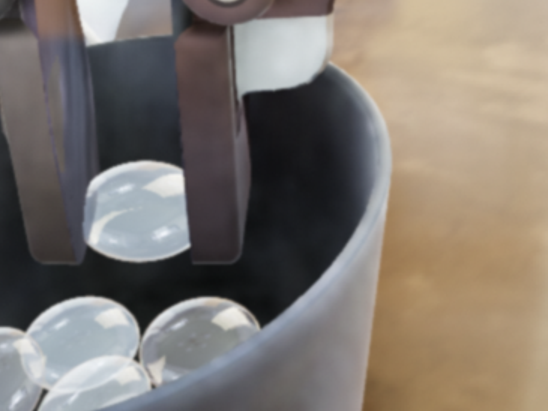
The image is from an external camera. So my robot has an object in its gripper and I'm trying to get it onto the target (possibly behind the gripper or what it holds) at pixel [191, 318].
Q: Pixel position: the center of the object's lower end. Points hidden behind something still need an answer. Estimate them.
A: (145, 231)
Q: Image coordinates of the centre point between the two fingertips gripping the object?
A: (143, 219)
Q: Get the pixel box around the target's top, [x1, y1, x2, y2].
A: [154, 294, 227, 342]
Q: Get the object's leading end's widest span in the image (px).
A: 127
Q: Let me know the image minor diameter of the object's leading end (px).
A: 71
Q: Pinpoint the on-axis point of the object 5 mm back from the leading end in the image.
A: (142, 202)
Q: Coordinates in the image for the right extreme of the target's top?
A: (228, 306)
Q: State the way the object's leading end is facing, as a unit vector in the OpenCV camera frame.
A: [0.02, 0.77, 0.64]
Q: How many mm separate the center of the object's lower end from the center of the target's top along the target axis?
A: 17.3 mm
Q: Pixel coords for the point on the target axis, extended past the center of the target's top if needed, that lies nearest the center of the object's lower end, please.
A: (162, 225)
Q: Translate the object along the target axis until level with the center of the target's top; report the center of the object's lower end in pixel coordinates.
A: (175, 324)
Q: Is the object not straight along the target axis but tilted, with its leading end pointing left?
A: yes
